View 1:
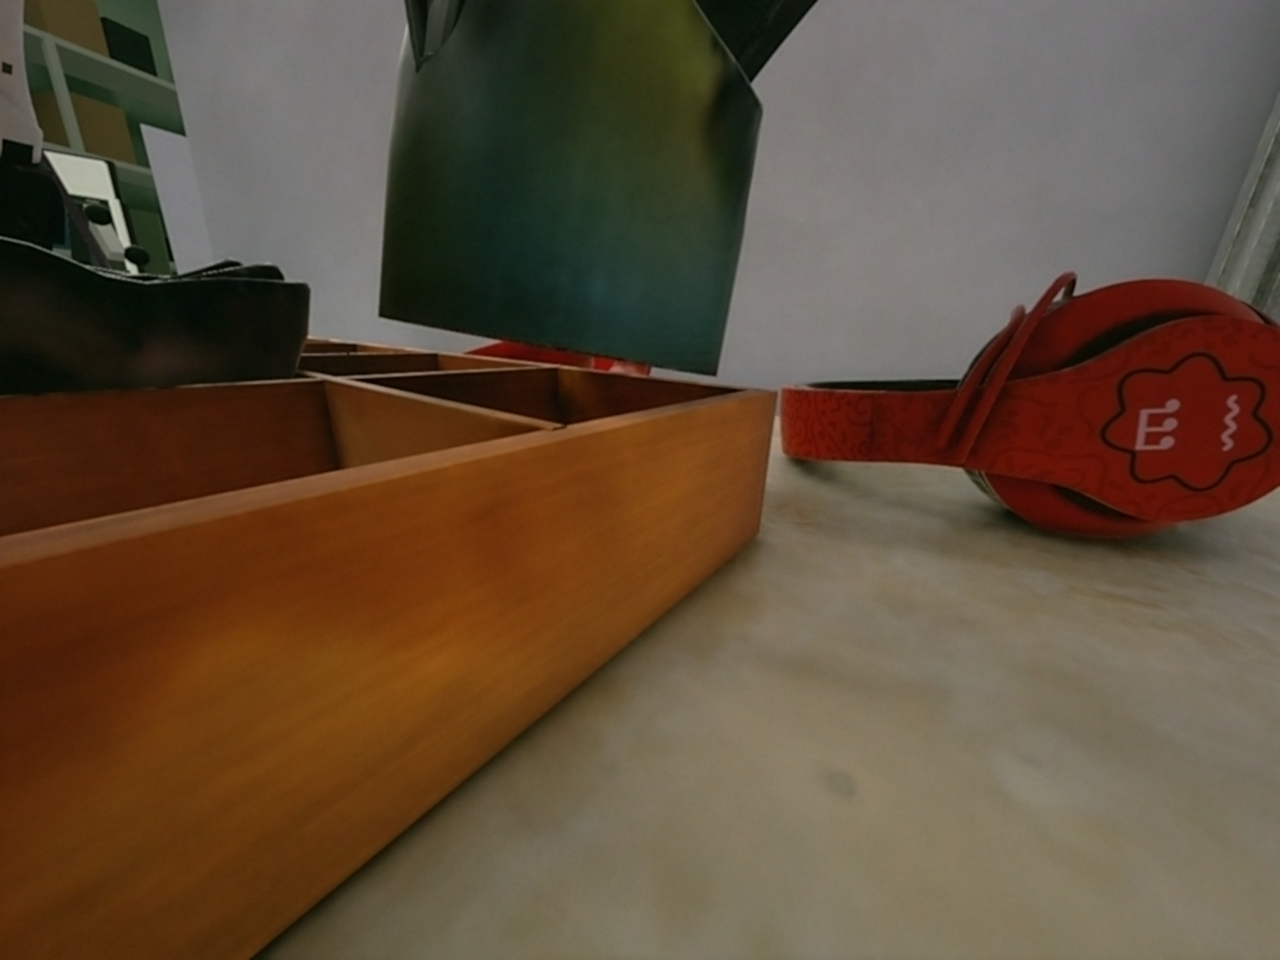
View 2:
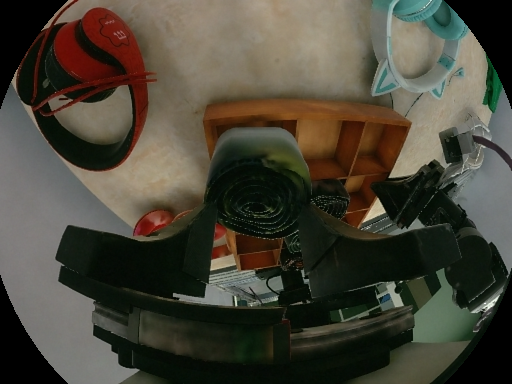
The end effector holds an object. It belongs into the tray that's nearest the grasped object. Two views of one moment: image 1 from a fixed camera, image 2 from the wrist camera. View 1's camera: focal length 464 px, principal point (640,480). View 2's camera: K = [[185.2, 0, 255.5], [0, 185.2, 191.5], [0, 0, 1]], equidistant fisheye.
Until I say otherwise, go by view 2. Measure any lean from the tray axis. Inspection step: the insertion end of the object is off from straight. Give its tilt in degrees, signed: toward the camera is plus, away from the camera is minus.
-4°

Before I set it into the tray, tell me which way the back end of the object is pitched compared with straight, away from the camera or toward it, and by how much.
Toward the camera by 4°

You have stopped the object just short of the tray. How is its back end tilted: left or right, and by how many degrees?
Left, 8°

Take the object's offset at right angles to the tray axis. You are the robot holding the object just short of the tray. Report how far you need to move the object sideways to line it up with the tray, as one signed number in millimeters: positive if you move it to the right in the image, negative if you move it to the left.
+0.8 mm

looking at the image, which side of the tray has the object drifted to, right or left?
left

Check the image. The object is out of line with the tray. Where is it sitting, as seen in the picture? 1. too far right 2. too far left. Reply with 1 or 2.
2
